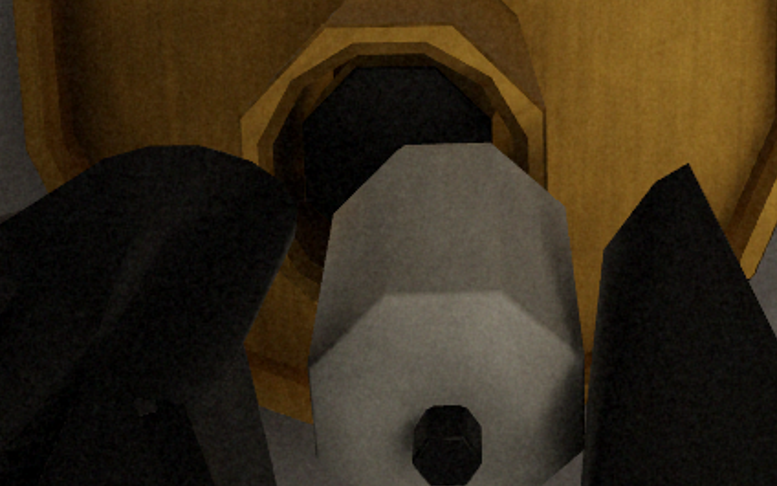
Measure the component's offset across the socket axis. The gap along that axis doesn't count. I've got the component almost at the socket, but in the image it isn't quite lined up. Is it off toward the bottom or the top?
bottom
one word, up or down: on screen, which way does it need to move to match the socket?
up
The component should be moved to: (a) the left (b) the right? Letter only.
a
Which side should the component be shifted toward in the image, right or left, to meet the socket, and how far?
Left, 4.4 mm
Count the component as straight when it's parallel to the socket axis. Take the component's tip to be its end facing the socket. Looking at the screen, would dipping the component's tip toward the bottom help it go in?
Yes
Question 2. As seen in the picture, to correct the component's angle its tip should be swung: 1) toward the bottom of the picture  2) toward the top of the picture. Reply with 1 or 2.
1
